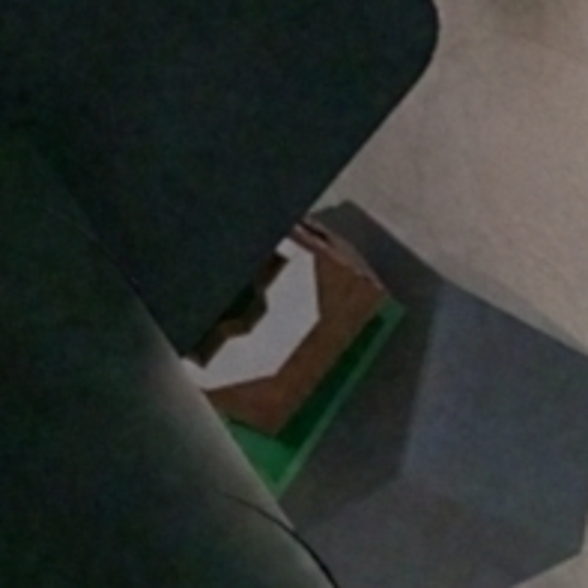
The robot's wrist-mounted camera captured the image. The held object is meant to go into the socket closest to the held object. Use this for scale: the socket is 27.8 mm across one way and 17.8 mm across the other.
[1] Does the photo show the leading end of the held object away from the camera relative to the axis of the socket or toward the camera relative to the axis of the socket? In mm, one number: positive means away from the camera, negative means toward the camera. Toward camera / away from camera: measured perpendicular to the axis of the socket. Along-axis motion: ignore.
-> -4.4
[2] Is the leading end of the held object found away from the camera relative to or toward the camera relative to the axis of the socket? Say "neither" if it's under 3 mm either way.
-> toward
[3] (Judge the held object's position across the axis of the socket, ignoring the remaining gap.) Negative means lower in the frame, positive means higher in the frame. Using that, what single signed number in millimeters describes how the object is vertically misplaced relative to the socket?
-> +4.7 mm
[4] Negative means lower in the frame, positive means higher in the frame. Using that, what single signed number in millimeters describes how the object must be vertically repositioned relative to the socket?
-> -4.7 mm
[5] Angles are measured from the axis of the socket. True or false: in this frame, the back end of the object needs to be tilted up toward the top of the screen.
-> False
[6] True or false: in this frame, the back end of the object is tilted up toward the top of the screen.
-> True
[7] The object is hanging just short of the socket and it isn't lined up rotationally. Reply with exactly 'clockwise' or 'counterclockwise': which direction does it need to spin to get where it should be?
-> counterclockwise
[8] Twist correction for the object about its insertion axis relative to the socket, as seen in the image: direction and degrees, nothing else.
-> counterclockwise 3.7°
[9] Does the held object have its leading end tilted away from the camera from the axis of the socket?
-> no
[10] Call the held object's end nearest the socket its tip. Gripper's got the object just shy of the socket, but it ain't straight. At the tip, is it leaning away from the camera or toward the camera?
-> Toward
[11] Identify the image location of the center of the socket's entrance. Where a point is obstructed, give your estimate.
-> (301, 372)
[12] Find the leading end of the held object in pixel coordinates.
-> (313, 340)
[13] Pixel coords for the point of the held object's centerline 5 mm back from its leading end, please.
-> (287, 324)
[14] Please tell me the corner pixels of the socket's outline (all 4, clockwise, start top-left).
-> (325, 264), (386, 321), (276, 484), (223, 418)
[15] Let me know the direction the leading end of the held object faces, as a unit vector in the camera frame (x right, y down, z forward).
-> [0.75, 0.49, 0.44]
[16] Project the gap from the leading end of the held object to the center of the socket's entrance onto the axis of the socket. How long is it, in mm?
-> 4.0 mm
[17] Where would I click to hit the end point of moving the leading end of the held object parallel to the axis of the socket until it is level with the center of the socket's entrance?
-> (333, 350)
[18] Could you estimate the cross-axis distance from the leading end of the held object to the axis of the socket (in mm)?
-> 6.5
